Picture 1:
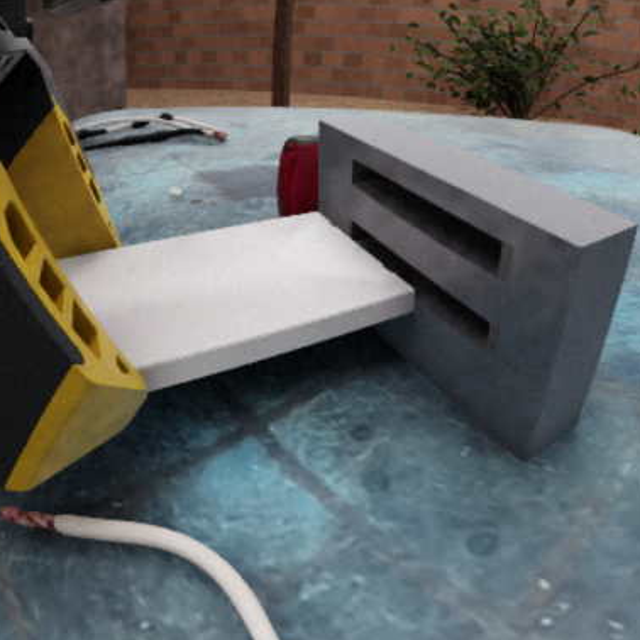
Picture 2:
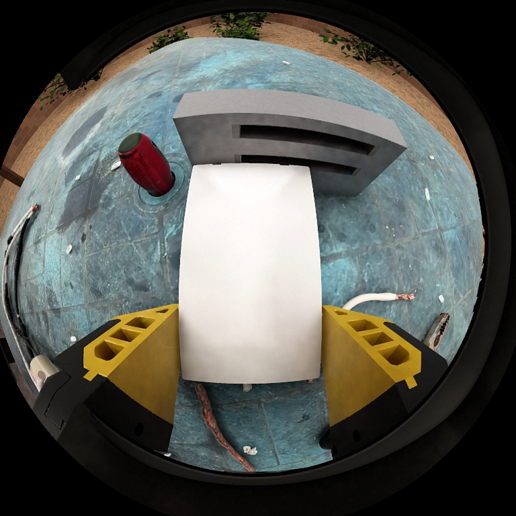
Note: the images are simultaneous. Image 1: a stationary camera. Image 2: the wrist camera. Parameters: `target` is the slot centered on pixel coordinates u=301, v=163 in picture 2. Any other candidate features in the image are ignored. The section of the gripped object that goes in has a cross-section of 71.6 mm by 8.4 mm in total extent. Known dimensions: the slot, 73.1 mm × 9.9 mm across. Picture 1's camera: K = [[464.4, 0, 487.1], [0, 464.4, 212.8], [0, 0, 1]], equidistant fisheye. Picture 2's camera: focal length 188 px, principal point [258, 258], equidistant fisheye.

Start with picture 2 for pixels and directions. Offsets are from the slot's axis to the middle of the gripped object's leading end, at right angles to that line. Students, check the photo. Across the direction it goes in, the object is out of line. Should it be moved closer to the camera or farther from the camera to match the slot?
Closer
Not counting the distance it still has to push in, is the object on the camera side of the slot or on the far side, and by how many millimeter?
On the far side, 1.1 mm.
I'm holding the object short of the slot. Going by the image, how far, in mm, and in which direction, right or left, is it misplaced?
31.0 mm, left
